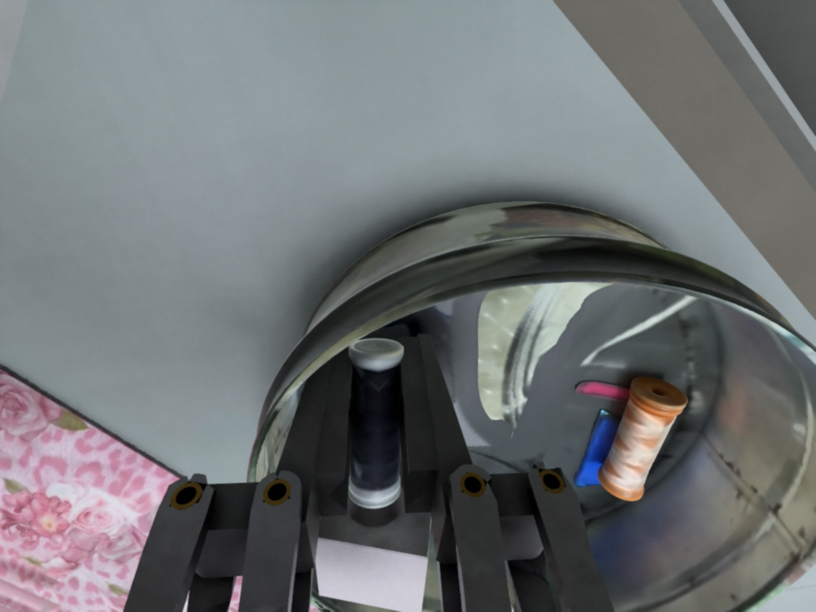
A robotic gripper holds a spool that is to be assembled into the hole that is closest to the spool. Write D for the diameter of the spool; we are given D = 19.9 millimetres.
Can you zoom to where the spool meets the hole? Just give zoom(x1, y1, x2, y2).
zoom(190, 292, 510, 612)
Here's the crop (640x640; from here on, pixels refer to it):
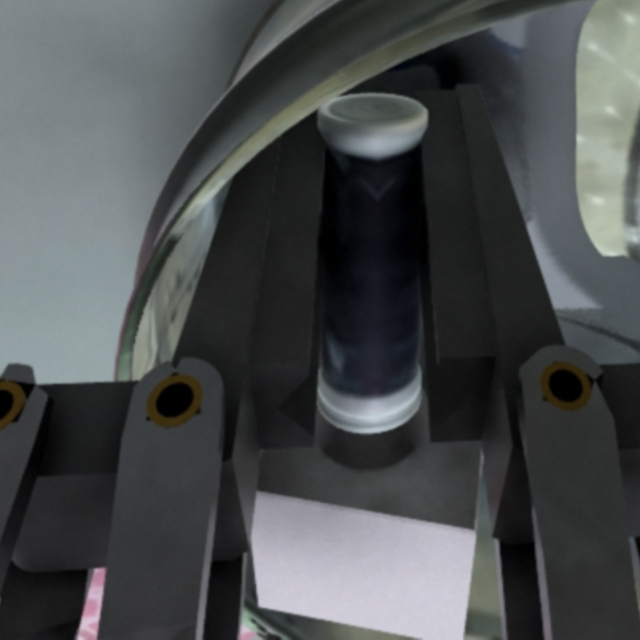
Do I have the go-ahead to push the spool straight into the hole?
Not yet. Tilt the spool's tail end 15.7° toward the camera, pivoting on its leading end. Then slide it straight in.
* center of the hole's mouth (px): (369, 411)
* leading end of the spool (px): (369, 398)
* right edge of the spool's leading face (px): (421, 396)
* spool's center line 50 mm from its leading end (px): (372, 152)
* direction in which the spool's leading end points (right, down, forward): [-0.03, 0.98, 0.19]
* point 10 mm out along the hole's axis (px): (370, 376)
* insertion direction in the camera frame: [-0.05, 0.89, 0.45]
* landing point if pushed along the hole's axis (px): (369, 411)
